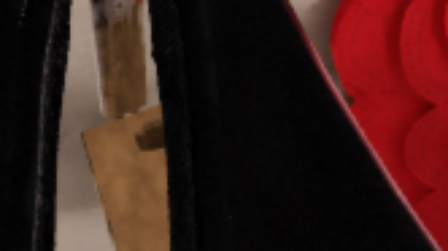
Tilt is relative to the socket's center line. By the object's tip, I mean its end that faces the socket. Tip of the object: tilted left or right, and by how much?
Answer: Left by 2°
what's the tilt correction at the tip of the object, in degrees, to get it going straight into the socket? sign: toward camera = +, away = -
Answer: +8°
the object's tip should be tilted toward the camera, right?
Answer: yes
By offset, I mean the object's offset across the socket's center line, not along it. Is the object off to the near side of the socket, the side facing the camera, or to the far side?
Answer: near
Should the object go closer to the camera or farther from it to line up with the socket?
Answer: Farther
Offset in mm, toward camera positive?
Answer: 2.5 mm
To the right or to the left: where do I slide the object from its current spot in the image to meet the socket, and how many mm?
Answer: To the right, 8.4 mm
